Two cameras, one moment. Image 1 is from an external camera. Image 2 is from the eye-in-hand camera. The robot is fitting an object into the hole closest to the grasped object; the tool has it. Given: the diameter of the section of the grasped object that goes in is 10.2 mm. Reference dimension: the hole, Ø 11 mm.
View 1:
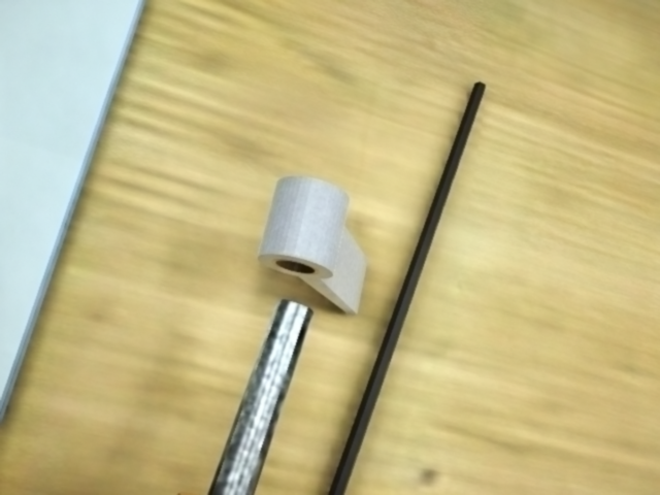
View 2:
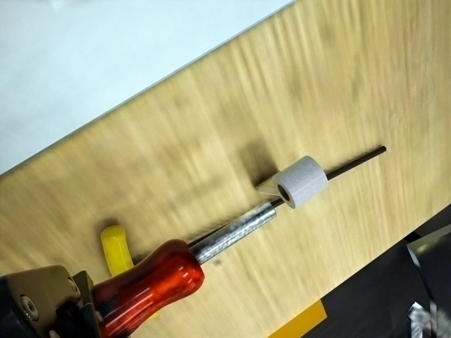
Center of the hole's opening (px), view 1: (295, 267)
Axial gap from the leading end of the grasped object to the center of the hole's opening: 10.9 mm

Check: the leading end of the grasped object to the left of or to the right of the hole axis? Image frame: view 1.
Right

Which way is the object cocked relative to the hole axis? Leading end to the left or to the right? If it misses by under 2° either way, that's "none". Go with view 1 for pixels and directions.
Right

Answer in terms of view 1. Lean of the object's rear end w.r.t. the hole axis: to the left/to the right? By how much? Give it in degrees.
Left, 6°
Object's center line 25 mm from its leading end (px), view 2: (233, 232)
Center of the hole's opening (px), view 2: (283, 192)
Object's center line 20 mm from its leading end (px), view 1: (270, 380)
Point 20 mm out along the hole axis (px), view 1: (278, 339)

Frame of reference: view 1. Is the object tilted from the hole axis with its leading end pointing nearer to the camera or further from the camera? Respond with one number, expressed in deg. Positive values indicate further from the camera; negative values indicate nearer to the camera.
6
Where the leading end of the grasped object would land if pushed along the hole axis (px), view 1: (304, 267)
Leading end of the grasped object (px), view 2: (270, 208)
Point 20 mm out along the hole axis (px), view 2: (253, 212)
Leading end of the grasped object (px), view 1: (295, 306)
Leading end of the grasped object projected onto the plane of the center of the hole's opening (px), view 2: (286, 197)

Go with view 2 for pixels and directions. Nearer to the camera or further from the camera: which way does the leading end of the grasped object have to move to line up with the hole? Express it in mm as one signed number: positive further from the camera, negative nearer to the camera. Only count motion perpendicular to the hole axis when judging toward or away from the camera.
0.2

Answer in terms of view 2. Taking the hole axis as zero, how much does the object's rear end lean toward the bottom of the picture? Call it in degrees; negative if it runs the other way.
-1
